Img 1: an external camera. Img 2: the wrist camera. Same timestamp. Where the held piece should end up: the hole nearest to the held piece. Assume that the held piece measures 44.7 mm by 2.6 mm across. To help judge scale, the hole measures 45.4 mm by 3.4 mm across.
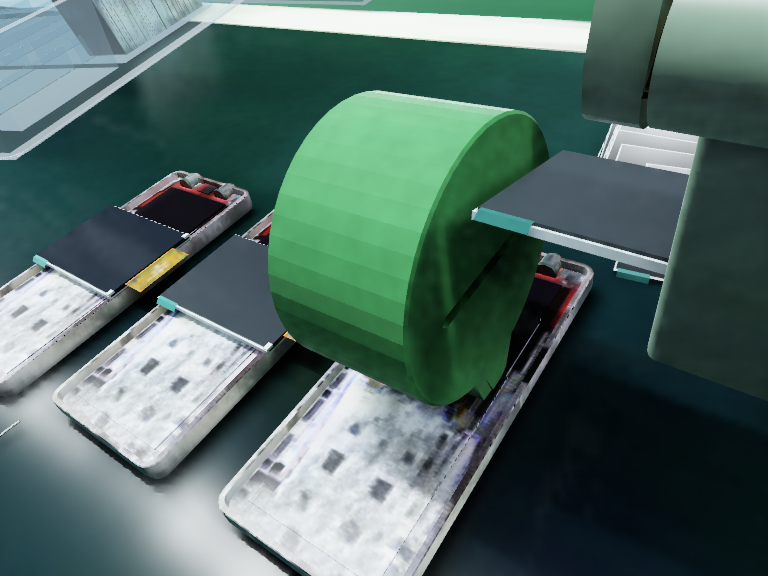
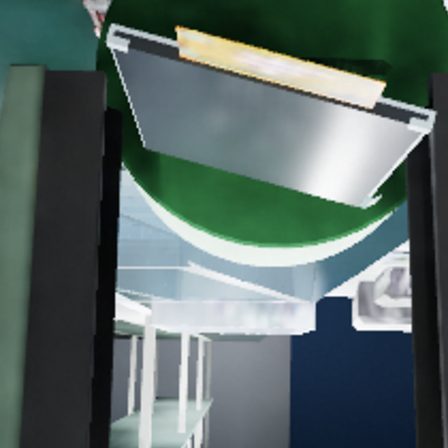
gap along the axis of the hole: 0.0059 m
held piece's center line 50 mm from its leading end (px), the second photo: [269, 101]
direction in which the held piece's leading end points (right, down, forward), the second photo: [-0.04, 0.24, 0.97]

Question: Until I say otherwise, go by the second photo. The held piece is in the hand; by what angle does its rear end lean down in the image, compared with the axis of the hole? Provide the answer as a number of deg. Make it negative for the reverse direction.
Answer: -1
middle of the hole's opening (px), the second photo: [279, 64]

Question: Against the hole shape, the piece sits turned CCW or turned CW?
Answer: CW

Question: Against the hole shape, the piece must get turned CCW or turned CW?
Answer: CCW
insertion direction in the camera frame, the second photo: [-0.03, 0.23, 0.97]
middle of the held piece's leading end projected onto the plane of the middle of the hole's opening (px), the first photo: [493, 176]
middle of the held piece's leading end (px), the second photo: [259, 174]
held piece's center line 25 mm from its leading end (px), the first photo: [637, 208]

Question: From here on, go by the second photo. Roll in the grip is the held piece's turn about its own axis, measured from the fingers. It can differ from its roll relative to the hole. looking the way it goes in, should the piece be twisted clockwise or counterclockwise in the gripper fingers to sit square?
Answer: counterclockwise

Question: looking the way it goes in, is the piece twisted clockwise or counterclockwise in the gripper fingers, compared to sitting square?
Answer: clockwise
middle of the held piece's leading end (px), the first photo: [518, 181]
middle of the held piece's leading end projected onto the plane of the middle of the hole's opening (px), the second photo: [258, 179]
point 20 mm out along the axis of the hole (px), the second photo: [283, 31]

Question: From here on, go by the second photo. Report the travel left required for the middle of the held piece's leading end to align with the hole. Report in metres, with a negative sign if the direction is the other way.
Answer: -0.0041

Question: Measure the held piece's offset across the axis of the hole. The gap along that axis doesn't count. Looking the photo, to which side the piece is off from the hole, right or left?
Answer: Left
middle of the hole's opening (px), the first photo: [490, 266]

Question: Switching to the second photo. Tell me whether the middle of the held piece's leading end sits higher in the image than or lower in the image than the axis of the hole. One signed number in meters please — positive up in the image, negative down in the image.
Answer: -0.0234
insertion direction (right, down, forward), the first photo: [-0.81, -0.29, 0.52]
